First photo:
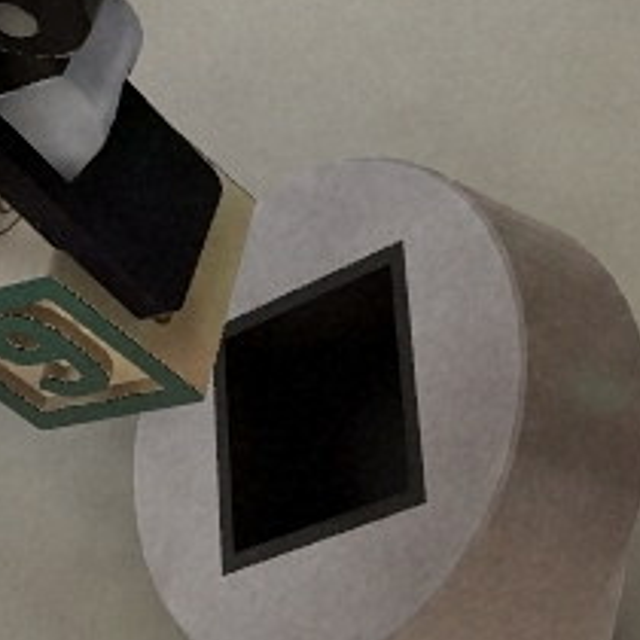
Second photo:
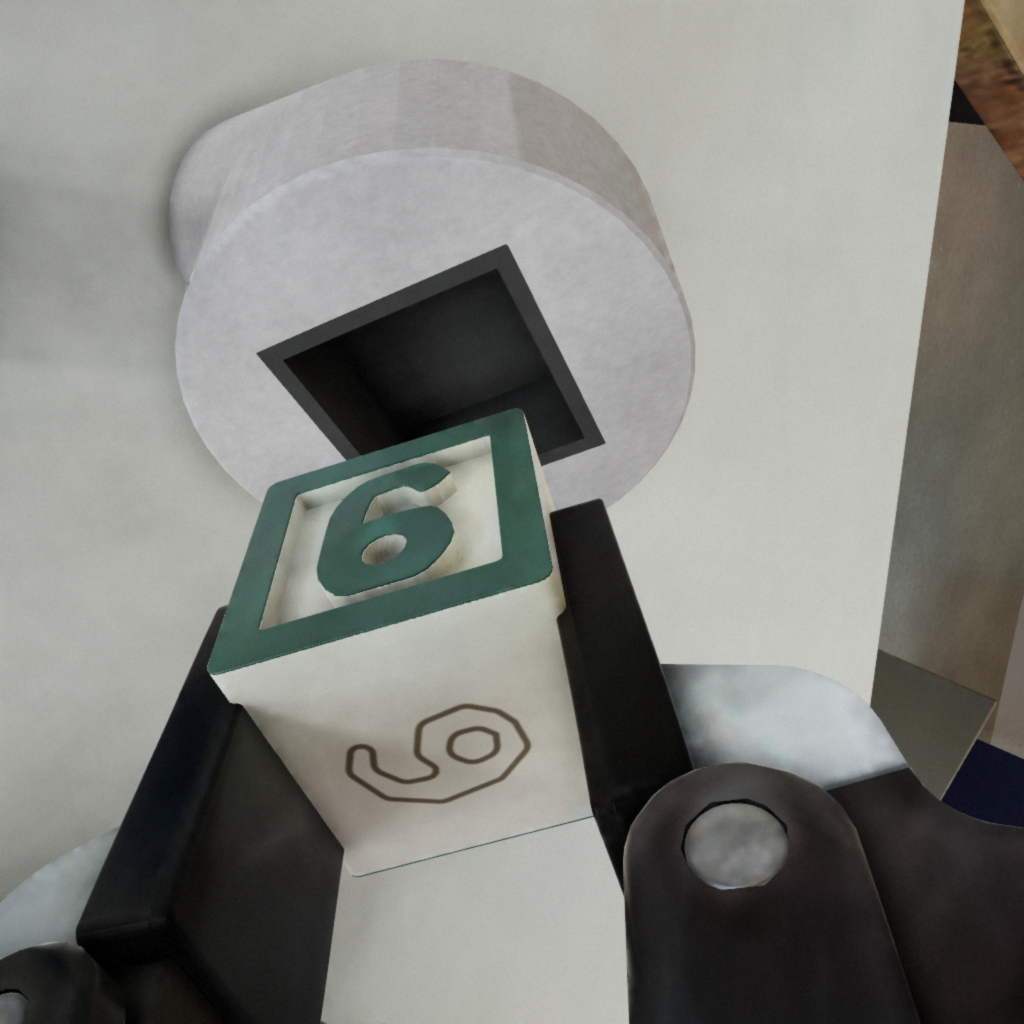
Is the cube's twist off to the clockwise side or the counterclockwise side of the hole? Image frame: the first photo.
clockwise
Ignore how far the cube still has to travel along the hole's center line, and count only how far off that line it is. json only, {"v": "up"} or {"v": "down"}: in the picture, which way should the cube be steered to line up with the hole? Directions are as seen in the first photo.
{"v": "down"}
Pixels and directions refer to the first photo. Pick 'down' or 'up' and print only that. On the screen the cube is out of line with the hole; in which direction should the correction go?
down
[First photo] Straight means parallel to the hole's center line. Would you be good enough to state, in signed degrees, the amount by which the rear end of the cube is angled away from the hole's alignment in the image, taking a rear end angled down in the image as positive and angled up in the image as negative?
-15°
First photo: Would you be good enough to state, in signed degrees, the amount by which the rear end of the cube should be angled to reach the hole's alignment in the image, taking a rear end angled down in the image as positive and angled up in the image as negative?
+15°
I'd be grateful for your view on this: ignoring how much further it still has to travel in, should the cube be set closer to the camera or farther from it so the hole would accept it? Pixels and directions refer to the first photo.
closer
